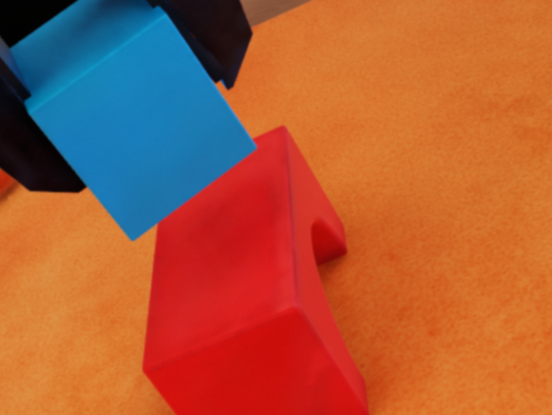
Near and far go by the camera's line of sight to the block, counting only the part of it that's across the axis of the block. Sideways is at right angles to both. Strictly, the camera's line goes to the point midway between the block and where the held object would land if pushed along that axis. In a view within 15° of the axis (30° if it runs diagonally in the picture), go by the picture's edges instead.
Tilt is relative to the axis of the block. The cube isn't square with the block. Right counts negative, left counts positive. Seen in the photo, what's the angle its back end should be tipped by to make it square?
-2.8°
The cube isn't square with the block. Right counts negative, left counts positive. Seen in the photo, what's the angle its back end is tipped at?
2.8°
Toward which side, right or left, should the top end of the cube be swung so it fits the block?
right
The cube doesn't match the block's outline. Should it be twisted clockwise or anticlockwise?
clockwise
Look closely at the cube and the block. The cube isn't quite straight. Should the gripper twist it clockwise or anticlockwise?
clockwise
